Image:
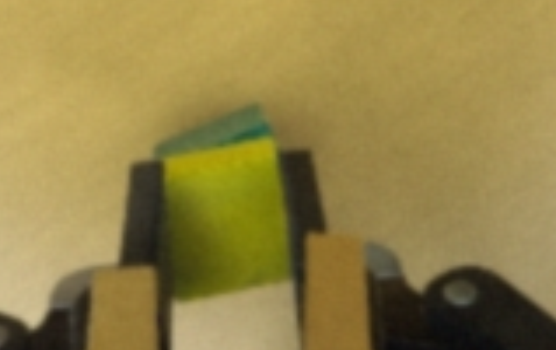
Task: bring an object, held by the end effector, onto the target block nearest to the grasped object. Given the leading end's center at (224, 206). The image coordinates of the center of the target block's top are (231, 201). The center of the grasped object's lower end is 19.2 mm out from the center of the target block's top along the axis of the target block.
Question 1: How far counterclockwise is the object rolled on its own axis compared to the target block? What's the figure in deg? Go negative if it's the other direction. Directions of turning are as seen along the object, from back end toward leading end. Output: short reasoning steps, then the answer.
Across its leading end, its midline runs from (165, 218) to (284, 194)
Matched to the target block, that would run from (169, 229) to (280, 183)
So it's rolled about 11° clockwise
Answer: -11
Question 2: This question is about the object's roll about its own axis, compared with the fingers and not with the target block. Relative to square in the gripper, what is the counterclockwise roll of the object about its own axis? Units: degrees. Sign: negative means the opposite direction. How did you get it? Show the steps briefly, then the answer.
Across its leading end, its midline runs from (165, 218) to (284, 194)
Square in the fingers, that would run from (164, 212) to (284, 200)
So it's rolled about 6° counterclockwise
Answer: 6
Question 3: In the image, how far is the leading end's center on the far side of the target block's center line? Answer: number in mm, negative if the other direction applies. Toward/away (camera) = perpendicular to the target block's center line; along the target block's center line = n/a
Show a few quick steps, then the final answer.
Leading end at (224, 206), target block at (231, 201)
Gap along the axis ≈ 19.2 mm
Pushed straight on, it lands at (220, 182)
Its miss has a component of 20.8 px closer to the camera
Scale that way ≈ 4.23 px/mm
Offset = 20.8 / 4.23 = 4.9 mm
Answer: -4.9
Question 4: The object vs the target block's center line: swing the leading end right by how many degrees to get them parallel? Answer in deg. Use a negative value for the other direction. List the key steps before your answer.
Leading end at (224, 206)
10 mm back along its center line: (225, 222)
If it were straight, that would be at (226, 221)
The difference has a component of 1.7 px left
At about 4.96 px/mm, that's 1.7 / 4.96 = 0.3 mm
Its back end leans asin(0.3 / 10) = 2° that way, so its leading end points right
Answer: -2
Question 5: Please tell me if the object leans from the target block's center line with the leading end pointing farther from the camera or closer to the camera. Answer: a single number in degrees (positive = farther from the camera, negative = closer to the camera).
-1
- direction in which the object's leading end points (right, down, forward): [-0.01, -0.16, 0.99]
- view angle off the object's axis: 18°
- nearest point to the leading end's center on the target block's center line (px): (236, 227)
